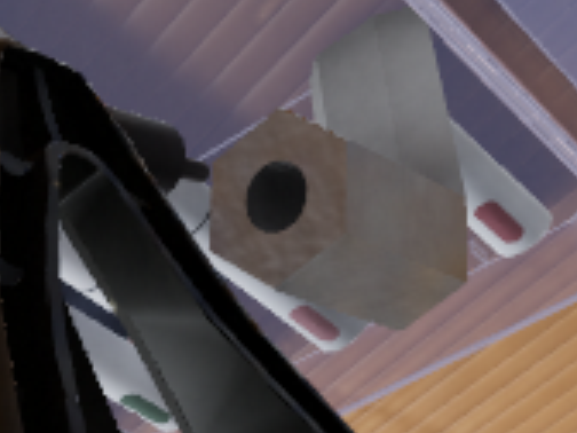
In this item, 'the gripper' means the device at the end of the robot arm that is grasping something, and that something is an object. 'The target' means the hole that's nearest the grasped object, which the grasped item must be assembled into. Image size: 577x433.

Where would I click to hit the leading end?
(206, 173)
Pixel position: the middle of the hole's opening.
(276, 196)
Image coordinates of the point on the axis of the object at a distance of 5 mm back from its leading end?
(179, 167)
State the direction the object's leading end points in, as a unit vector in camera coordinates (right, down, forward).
[0.61, 0.15, 0.78]
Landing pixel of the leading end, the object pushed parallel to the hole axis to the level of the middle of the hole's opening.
(340, 228)
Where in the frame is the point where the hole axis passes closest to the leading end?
(139, 139)
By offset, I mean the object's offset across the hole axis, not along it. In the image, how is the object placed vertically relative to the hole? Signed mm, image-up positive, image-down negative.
-0.7 mm
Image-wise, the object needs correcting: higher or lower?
Higher
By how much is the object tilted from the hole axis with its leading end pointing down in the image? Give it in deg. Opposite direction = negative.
-5.6
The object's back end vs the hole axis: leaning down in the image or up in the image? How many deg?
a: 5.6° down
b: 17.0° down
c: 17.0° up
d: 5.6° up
a
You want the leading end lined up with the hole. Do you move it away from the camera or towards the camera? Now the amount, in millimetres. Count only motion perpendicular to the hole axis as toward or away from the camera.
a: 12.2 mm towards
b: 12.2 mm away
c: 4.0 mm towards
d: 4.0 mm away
b
